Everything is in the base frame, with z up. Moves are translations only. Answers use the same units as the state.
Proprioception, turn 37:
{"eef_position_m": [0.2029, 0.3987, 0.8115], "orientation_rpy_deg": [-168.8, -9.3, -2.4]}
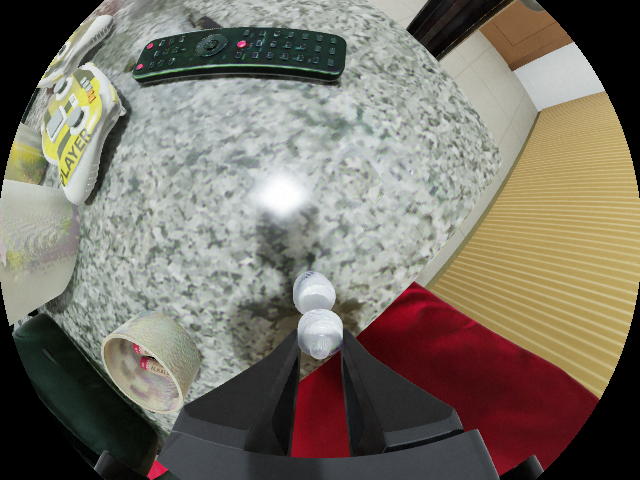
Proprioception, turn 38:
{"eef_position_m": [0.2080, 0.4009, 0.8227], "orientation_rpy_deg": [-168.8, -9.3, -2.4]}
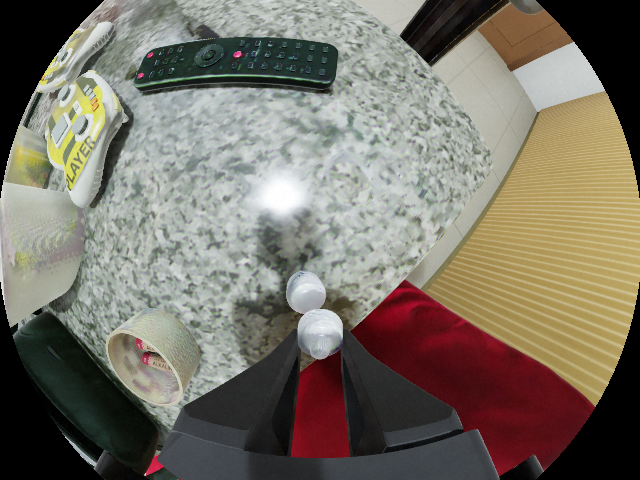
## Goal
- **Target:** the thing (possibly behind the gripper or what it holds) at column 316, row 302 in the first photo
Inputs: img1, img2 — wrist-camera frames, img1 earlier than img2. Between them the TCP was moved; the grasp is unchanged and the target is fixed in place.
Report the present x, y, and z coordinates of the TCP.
[0.2080, 0.4009, 0.8227]
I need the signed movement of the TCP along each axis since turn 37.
[0.0051, 0.0022, 0.0112]
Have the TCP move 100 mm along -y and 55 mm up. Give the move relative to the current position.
[0.0000, -0.1000, 0.0550]
